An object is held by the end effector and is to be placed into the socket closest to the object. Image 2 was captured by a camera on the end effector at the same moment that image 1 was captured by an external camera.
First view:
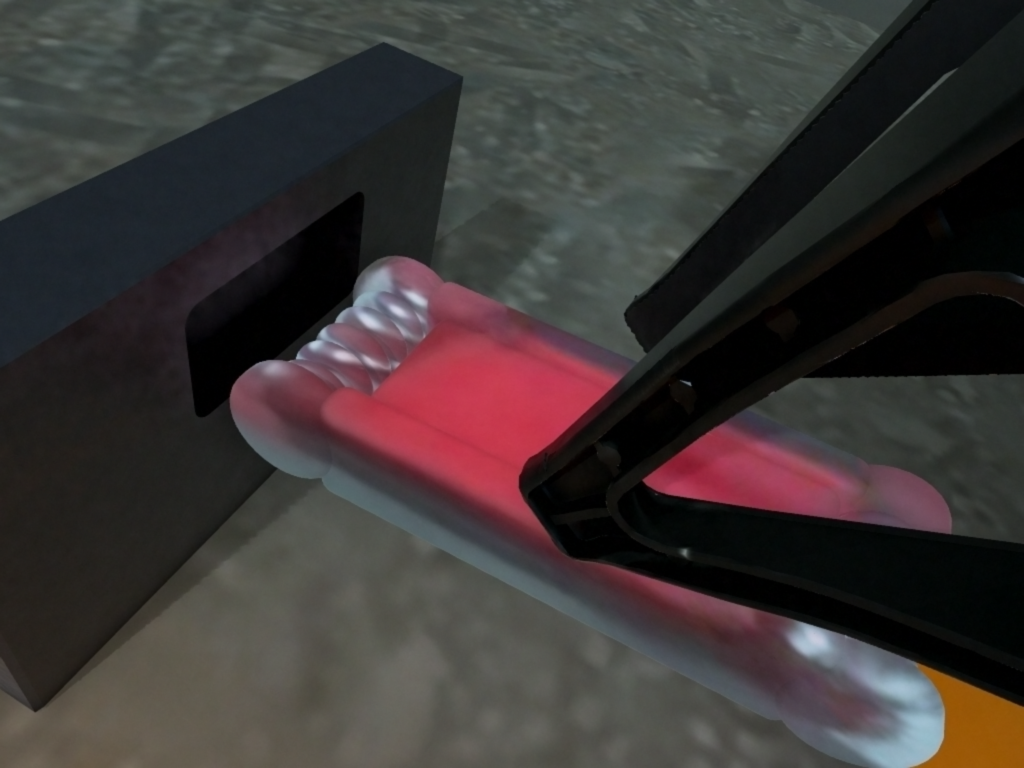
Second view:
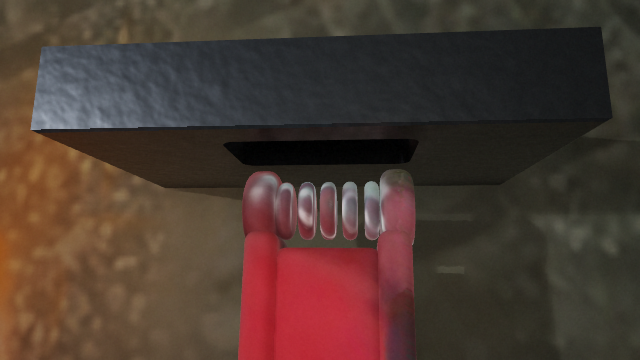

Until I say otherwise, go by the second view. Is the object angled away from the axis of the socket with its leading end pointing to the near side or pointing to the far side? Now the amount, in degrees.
3.6° to the far side

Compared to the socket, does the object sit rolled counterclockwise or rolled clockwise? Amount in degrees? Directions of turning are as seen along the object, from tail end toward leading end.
1.4° counterclockwise

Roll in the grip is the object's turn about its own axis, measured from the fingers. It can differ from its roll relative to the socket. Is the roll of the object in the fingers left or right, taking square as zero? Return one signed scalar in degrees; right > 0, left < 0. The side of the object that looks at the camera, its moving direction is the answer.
-4.0

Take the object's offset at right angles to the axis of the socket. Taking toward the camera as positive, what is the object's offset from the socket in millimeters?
-8.1 mm

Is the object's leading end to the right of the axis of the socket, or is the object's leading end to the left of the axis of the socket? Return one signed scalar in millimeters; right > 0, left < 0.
2.0

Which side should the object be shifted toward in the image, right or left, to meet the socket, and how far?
Left, 2.0 mm
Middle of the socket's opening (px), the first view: [286, 298]
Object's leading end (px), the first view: [303, 336]
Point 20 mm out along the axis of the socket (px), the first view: [386, 350]
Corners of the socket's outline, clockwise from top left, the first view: [182, 313], [365, 185], [356, 288], [196, 425]
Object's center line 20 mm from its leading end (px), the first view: [400, 381]
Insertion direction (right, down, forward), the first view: [-0.88, -0.45, 0.16]
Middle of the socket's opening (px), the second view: [322, 153]
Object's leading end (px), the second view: [330, 171]
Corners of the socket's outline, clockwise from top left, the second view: [219, 142], [420, 138], [408, 163], [244, 165]
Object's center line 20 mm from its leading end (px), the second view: [329, 247]
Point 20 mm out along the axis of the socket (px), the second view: [322, 234]
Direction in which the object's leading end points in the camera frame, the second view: [0.01, -0.97, 0.26]
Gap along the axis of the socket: 2.8 mm
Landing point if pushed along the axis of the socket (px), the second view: [330, 161]
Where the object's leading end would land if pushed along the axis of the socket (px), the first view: [291, 329]

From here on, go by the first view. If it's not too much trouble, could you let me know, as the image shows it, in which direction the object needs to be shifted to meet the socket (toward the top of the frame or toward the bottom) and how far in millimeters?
Toward the top of the frame, 4.4 mm

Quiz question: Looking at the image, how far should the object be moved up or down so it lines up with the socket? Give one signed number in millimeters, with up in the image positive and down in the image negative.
+4.4 mm
